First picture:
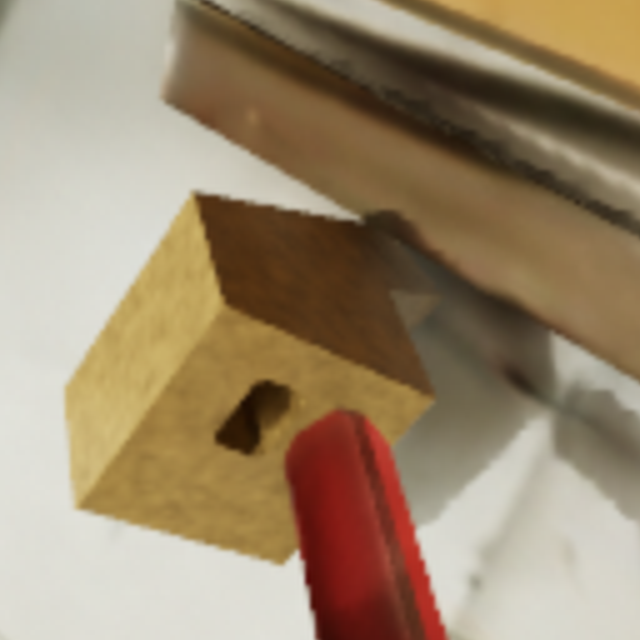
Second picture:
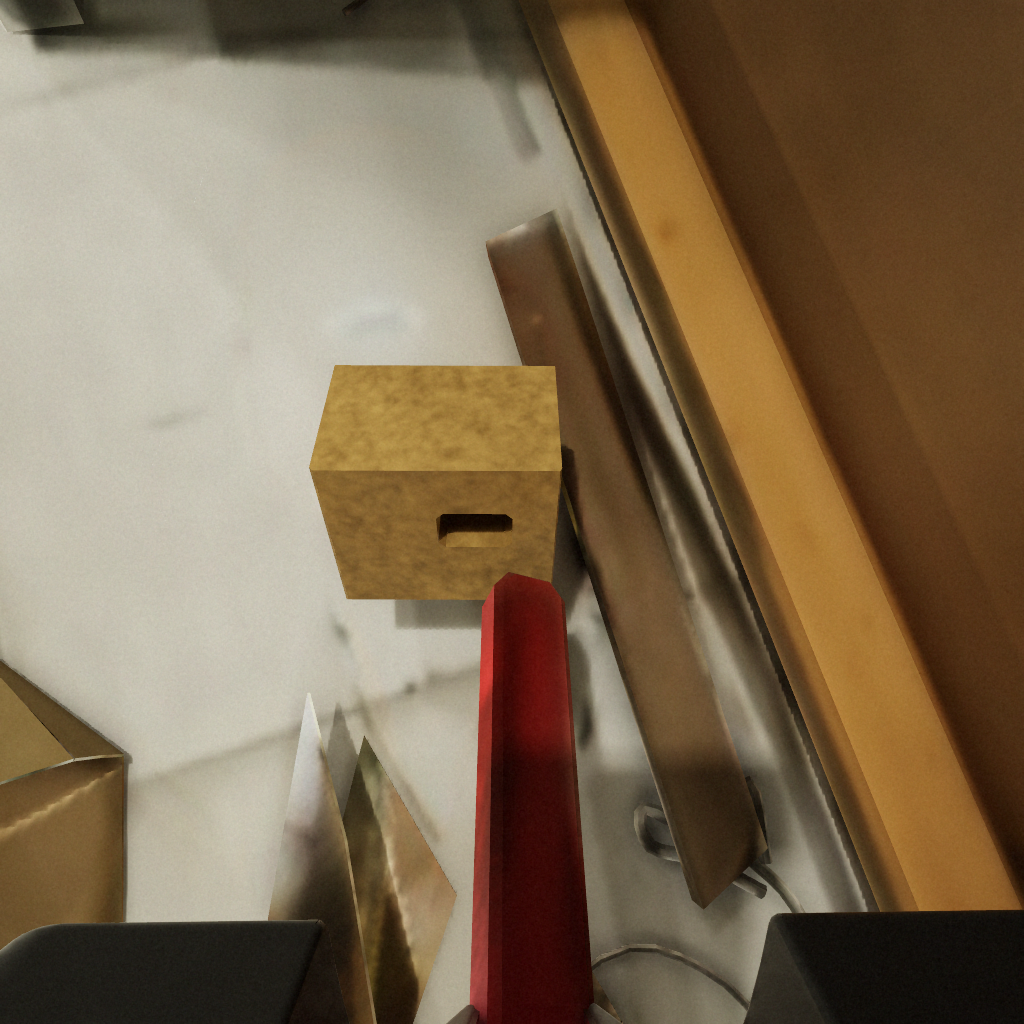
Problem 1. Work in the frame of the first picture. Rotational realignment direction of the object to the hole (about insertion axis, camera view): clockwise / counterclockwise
counterclockwise
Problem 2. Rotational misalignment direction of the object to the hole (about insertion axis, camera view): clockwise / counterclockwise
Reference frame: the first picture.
clockwise
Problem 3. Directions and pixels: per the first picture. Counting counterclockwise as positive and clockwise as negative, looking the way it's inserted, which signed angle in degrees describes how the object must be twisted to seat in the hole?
20°
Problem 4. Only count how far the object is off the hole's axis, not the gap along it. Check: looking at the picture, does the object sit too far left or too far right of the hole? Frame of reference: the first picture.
Too far right
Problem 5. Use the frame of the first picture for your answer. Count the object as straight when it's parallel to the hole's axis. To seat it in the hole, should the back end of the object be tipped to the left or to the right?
right
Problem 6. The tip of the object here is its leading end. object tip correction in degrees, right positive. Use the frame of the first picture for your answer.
-4
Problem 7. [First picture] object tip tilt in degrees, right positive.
4
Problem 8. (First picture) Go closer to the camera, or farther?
Farther.
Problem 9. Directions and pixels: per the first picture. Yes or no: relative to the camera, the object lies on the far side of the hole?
No
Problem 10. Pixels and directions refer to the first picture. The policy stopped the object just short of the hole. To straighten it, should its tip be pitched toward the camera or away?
Its tip should be pitched toward the camera.
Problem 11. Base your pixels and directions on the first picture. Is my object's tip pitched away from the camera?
Yes.
